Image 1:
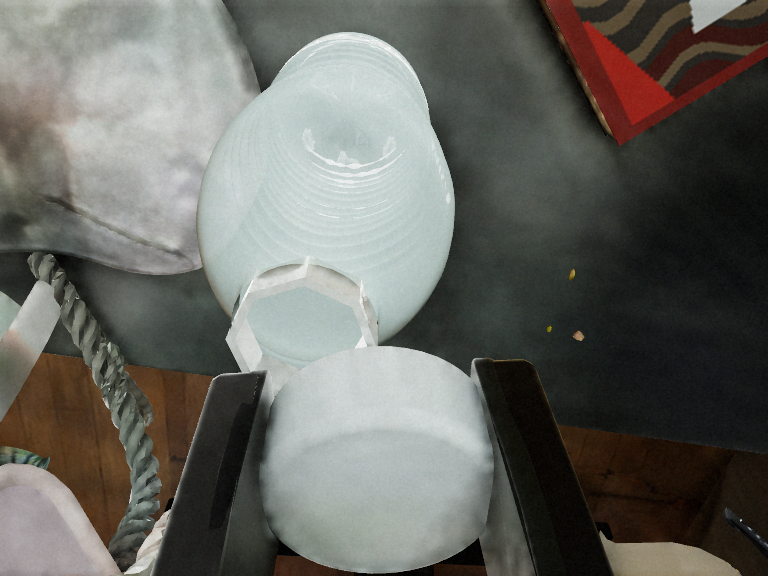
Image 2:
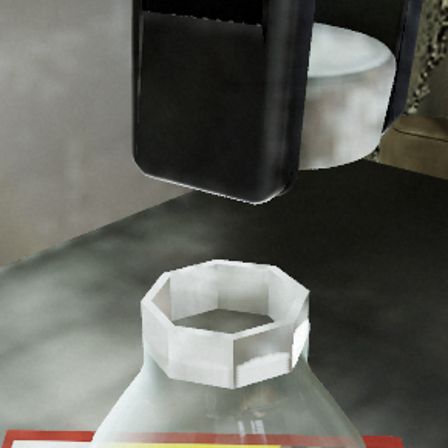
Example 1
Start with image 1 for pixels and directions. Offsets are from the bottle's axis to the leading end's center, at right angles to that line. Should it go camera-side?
No.

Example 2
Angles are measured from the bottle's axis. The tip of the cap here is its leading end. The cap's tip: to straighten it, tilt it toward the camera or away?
Away, by 6°.

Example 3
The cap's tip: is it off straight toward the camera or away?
Toward, by 6°.

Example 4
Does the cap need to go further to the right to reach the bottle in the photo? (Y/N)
N

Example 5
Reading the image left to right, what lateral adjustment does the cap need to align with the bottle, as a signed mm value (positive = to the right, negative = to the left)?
-12.3 mm

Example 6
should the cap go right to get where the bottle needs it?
no

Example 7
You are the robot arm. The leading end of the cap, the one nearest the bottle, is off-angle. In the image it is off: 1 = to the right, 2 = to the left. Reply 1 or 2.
2
